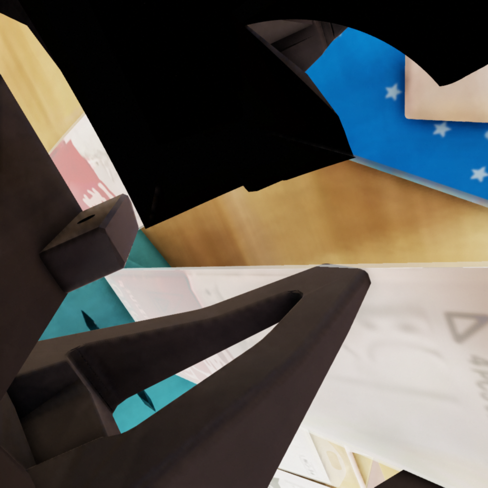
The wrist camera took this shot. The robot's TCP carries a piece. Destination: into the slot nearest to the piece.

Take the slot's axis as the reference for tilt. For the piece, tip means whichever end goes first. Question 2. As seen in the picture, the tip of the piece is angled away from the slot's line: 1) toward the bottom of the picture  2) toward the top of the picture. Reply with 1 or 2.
1

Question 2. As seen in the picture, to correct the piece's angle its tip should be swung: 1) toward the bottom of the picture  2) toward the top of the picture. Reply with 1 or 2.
2

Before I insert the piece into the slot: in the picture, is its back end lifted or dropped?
Lifted

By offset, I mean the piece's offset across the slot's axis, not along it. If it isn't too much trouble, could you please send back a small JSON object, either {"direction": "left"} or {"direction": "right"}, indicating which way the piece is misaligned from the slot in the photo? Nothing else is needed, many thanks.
{"direction": "right"}

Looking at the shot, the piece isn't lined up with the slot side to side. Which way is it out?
Right

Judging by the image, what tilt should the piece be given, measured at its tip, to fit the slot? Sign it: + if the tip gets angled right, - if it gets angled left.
7°

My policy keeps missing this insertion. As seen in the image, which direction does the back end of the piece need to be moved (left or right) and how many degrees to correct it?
Left, 7 degrees

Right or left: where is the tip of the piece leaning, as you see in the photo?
left

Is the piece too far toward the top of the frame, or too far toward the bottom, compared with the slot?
Too far toward the top

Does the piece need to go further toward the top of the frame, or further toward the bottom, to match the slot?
Further toward the bottom
